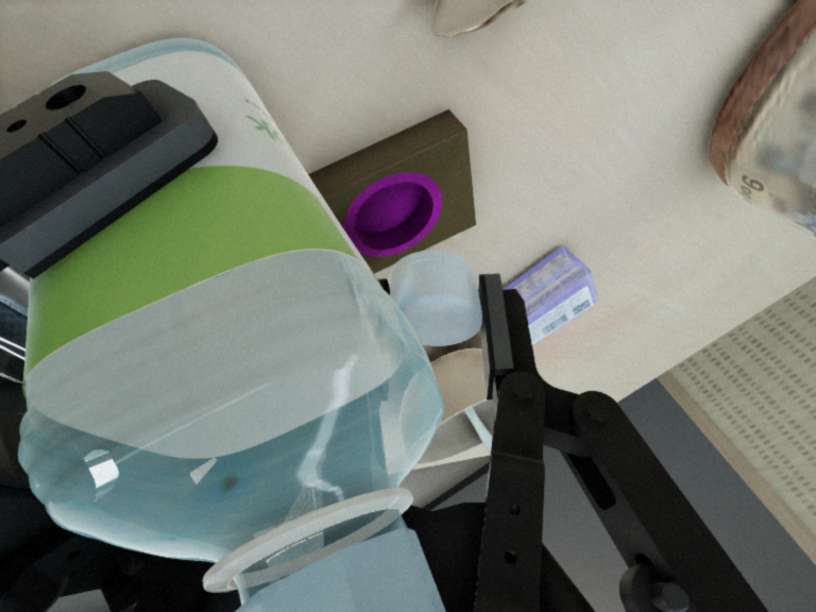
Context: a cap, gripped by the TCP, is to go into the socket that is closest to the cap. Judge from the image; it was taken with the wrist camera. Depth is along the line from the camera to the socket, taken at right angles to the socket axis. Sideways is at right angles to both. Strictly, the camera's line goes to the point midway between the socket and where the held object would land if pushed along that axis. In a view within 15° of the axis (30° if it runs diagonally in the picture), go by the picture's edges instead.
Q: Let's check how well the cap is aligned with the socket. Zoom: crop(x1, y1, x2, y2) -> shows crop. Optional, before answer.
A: crop(330, 140, 560, 370)
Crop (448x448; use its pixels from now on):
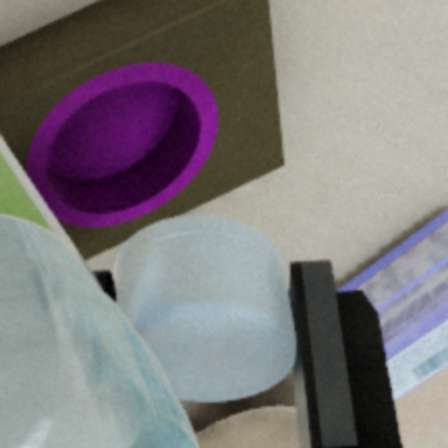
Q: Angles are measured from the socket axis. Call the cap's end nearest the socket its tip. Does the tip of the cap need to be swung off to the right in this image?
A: No.
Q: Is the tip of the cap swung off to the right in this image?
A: Yes.
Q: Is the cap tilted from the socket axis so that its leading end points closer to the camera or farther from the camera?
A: Farther
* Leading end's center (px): (198, 272)
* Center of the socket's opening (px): (125, 151)
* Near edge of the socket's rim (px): (92, 96)
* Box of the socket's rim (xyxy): [46, 81, 200, 213]
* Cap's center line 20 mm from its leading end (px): (198, 360)
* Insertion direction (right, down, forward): [-0.39, -0.75, 0.54]
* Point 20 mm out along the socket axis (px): (161, 214)
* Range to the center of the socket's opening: 17.5 cm
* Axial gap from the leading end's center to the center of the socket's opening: 37.0 mm
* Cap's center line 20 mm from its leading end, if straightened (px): (246, 353)
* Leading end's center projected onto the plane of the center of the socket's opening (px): (126, 150)
